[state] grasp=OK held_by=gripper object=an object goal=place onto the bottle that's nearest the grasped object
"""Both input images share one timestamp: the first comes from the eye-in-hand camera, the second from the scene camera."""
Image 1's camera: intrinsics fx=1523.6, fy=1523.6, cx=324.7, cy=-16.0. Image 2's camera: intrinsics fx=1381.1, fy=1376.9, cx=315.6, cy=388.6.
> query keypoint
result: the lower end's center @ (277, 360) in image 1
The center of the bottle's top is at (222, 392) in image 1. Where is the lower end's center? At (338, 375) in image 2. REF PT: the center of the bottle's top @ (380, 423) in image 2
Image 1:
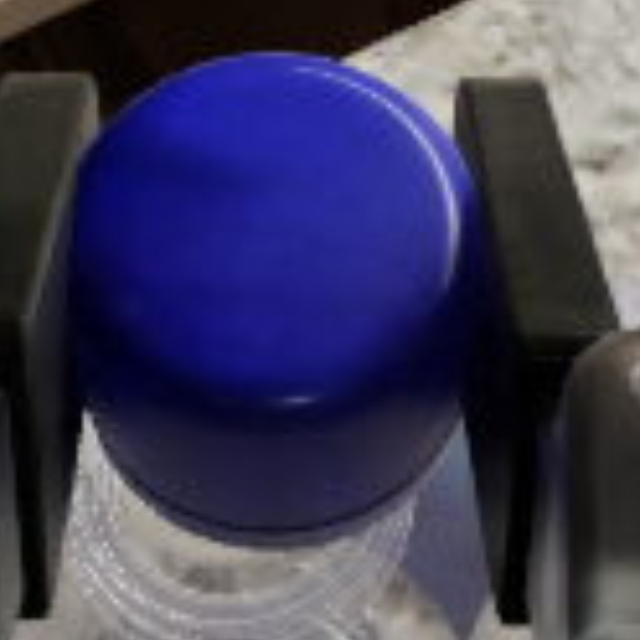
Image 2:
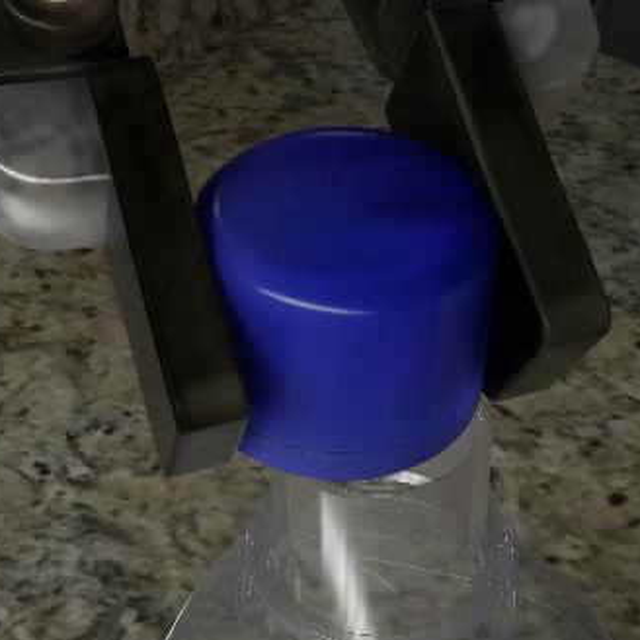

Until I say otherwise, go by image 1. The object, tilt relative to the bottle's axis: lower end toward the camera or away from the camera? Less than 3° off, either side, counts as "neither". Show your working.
If it were straight, the object would be seen about 20° from end-on
It's seen about 26° from end-on
Its top leans 26 - 20 = 6° away from the camera, so its lower end points toward the camera
=> toward
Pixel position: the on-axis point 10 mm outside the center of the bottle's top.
(216, 349)
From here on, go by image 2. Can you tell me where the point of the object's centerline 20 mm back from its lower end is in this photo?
(343, 228)
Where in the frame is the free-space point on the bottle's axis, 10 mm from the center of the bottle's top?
(381, 353)
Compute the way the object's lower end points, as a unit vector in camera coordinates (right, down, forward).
[-0.02, 0.71, 0.71]
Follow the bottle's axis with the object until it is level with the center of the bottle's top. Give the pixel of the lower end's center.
(339, 432)
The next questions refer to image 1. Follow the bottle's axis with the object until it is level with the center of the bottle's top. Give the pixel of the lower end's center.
(279, 394)
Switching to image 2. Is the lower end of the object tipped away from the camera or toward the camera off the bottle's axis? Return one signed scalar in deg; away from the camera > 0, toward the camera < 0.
6
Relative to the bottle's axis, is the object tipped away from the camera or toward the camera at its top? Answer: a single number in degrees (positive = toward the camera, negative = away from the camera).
6
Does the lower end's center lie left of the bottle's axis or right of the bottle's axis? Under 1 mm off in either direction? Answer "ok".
left
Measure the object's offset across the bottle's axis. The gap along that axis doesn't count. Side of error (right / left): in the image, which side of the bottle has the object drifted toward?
Left
